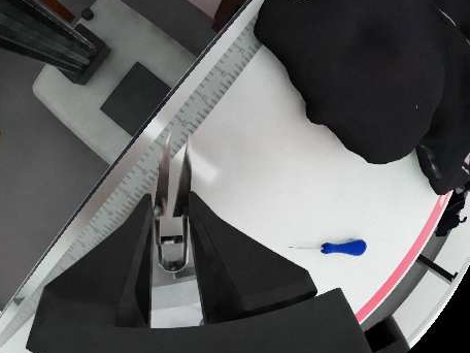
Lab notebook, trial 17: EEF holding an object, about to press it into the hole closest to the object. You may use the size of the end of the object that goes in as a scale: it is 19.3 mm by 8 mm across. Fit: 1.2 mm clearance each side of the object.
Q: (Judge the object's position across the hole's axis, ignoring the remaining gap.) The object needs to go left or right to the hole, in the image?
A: Right

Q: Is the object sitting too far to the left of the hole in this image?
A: Yes

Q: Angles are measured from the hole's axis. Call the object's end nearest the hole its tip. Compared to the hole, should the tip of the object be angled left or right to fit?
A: Right.

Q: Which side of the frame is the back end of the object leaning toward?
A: Right

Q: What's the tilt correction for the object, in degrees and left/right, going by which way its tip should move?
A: 10° right

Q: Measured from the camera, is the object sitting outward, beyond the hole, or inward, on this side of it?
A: Outward

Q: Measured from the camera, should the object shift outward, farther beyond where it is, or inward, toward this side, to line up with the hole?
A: Inward

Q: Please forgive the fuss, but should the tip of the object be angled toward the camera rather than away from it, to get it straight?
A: Yes
